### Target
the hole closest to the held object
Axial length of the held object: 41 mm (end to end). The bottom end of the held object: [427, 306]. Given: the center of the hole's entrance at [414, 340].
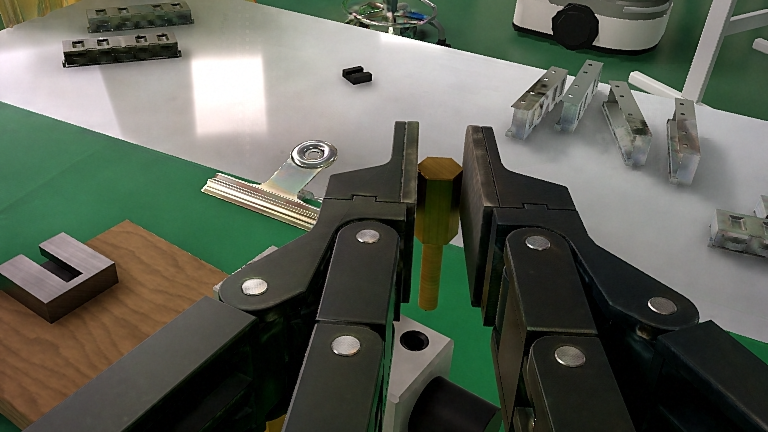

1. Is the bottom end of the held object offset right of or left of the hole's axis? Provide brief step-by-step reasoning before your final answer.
Lower end at [427, 306], hole at [414, 340]
Gap along the axis ≈ 14.8 mm
Pushed straight in, it lands at [422, 348]
Its miss has a component of 9.3 px right
Scale that way ≈ 3.74 px/mm
Offset = 9.3 / 3.74 = 2.5 mm
Answer: right
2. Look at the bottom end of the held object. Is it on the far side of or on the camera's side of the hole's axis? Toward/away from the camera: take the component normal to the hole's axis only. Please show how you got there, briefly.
Lower end at [427, 306], hole at [414, 340]
Gap along the axis ≈ 14.8 mm
Pushed straight in, it lands at [422, 348]
Its miss has a component of 6.6 px towards the camera
Scale that way ≈ 2.64 px/mm
Offset = 6.6 / 2.64 = 2.5 mm
Answer: camera's side
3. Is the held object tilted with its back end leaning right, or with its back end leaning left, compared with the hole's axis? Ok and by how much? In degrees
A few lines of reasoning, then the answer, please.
Lower end at [427, 306]
30 mm back along its center line: [436, 208]
If it were straight, that would be at [439, 209]
The difference has a component of 3.1 px left
At about 4.32 px/mm, that's 3.1 / 4.32 = 0.7 mm
Its back end leans asin(0.7 / 30) = 1° that way, so its lower end points right
Answer: 1° left
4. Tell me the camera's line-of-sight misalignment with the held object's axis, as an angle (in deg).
49
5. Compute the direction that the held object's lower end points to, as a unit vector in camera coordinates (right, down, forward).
[-0.03, 0.83, 0.56]
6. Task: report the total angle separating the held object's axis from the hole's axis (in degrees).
2
